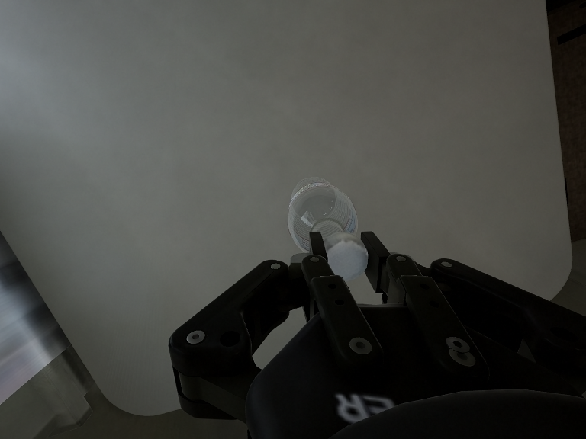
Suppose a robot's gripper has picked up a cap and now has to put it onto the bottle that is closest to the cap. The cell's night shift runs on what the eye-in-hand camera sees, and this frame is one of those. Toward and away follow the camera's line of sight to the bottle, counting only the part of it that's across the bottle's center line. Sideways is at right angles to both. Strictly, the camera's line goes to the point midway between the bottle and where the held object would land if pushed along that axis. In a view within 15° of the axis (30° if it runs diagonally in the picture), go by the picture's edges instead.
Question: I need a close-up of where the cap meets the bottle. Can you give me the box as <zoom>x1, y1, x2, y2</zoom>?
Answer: <zoom>280, 190, 380, 290</zoom>
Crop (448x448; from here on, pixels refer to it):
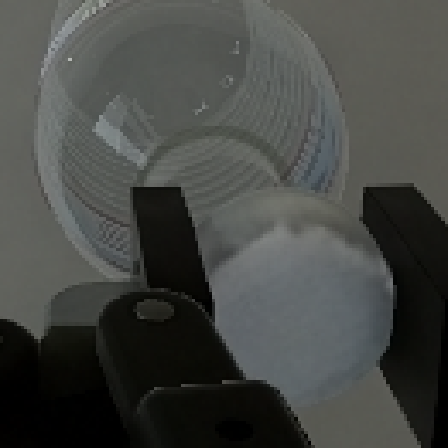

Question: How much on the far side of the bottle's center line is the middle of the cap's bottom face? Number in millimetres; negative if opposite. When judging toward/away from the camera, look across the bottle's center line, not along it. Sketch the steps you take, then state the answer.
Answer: Leading end at (276, 281), bottle at (220, 224)
Gap along the axis ≈ 24.0 mm
Pushed straight on, it lands at (251, 226)
Its miss has a component of 13.6 px to the far side
Scale that way ≈ 5.97 px/mm
Offset = 13.6 / 5.97 = 2.3 mm
Final answer: 2.3

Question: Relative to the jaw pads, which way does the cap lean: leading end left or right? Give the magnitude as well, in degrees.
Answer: left, 1°

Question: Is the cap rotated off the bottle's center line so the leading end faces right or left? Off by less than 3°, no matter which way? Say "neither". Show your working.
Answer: Leading end at (276, 281)
10 mm back along its center line: (291, 313)
If it were straight, that would be at (289, 309)
The difference has a component of 0.0 px left
At about 7.75 px/mm, that's 0.0 / 7.75 = 0.0 mm
Its rear end leans asin(0.0 / 10) = 0° that way
Final answer: neither
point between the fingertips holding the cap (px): (267, 244)
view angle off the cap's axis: 27°
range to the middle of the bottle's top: 18.8 cm
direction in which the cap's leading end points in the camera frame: [-0.01, -0.30, 0.95]
